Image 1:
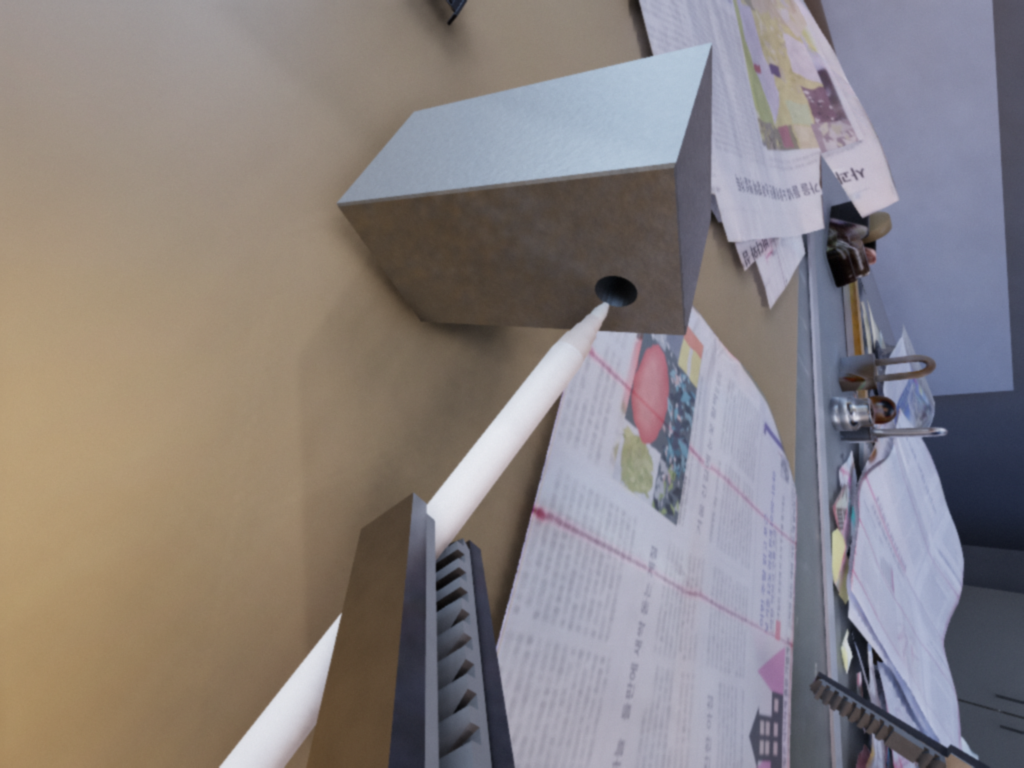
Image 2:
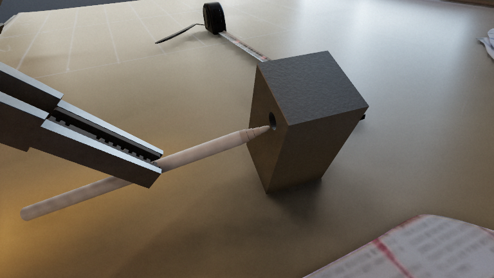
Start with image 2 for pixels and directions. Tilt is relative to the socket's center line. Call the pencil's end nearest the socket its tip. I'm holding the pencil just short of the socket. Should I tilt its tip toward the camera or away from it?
Away from the camera.
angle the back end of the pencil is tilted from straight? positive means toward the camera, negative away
-14.5°
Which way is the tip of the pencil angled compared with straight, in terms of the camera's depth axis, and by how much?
Toward the camera, 14.5°
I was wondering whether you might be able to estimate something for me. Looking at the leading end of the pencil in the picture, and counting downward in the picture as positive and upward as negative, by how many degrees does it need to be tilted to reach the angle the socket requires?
+6.3°
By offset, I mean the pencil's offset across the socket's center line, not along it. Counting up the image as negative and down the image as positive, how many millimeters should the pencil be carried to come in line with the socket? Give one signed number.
-2.9 mm
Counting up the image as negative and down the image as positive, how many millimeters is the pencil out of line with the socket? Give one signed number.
+2.9 mm
